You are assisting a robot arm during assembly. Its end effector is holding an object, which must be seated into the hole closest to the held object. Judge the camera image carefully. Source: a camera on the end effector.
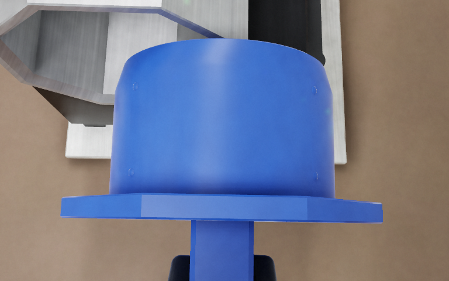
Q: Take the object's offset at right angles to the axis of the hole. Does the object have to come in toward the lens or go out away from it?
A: out
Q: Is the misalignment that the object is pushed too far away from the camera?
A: No
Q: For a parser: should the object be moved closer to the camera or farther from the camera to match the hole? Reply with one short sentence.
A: It should be moved farther from the camera.
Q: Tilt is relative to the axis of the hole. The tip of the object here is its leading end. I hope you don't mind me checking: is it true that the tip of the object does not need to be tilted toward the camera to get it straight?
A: Yes
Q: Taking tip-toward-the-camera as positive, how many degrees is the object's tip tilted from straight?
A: 4 degrees
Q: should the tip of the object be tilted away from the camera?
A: yes
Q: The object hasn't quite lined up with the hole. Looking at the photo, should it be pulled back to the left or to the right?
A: It should be pulled back to the left.
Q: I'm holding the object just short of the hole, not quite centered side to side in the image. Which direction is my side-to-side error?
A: Rightward.
